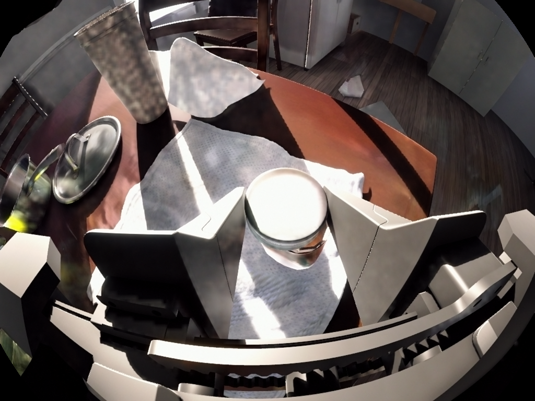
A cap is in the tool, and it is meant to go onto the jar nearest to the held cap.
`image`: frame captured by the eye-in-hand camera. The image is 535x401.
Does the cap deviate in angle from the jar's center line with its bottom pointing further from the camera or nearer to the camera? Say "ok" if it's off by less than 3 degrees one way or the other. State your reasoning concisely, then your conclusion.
Bottom at [285, 212]
10 mm back along its center line: [286, 204]
If it were straight, that would be at [286, 205]
The difference has a component of 1.6 px further from the camera
At about 1.88 px/mm, that's 1.6 / 1.88 = 0.9 mm
Its rear end leans asin(0.9 / 10) = 5° that way, so its bottom points nearer to the camera
Final answer: nearer

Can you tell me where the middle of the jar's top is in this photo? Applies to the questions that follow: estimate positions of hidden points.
[302, 219]

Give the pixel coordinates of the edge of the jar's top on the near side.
[294, 249]

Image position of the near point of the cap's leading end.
[273, 249]

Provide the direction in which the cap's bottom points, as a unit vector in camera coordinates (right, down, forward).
[-0.01, 0.47, 0.88]

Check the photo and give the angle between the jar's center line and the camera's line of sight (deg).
20 degrees

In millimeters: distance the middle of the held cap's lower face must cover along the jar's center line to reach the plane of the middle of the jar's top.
8.3 mm

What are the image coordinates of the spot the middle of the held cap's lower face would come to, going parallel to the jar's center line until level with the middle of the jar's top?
[284, 217]
